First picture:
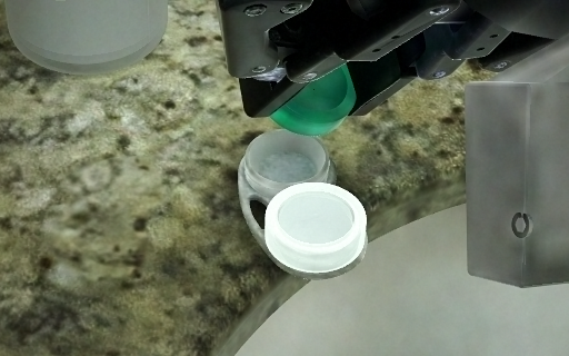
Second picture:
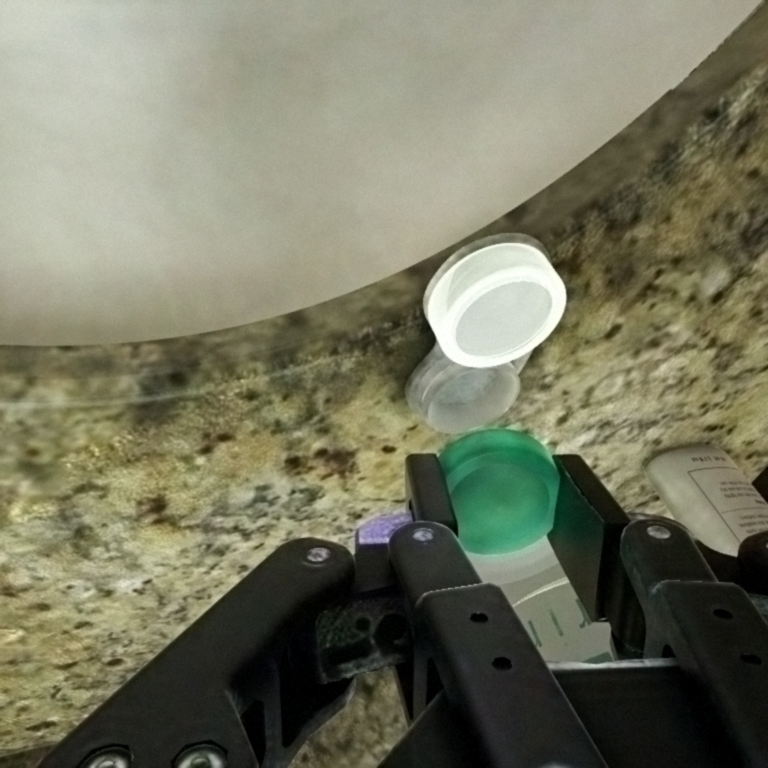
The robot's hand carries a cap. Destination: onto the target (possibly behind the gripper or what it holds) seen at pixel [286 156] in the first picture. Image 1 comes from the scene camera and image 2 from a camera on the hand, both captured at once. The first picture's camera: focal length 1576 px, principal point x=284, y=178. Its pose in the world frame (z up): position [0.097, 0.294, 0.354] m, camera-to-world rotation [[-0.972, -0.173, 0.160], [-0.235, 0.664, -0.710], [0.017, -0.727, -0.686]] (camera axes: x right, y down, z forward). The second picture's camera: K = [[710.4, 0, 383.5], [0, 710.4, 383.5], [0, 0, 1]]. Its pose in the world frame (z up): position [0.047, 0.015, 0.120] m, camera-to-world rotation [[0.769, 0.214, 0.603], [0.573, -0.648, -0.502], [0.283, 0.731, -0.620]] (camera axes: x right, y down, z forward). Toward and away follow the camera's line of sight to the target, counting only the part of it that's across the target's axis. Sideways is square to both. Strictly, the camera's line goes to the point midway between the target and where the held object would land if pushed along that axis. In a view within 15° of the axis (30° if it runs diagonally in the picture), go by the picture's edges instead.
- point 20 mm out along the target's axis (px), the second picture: x=502, y=463
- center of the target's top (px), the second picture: x=473, y=401
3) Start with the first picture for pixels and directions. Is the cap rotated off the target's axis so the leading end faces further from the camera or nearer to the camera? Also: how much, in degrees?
further, 15°
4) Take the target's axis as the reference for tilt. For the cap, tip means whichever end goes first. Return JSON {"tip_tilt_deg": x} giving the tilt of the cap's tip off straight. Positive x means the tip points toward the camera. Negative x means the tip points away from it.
{"tip_tilt_deg": -15}
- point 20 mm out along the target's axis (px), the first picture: x=288, y=108
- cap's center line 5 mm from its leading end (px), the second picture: x=495, y=495
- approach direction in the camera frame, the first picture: [-0.02, 0.73, 0.69]
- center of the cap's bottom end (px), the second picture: x=491, y=482
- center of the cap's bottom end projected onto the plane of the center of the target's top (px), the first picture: x=299, y=151
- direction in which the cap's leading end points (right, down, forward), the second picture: [-0.04, -0.47, 0.88]
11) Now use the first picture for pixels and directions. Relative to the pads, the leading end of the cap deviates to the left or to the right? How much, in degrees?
0°
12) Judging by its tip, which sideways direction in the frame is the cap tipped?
Left
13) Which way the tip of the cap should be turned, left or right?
It should be turned to the right.
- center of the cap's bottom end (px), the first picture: x=300, y=93
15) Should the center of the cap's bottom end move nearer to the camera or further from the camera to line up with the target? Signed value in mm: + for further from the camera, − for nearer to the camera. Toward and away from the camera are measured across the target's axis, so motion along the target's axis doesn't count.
-2
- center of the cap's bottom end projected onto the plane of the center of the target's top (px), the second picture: x=456, y=407
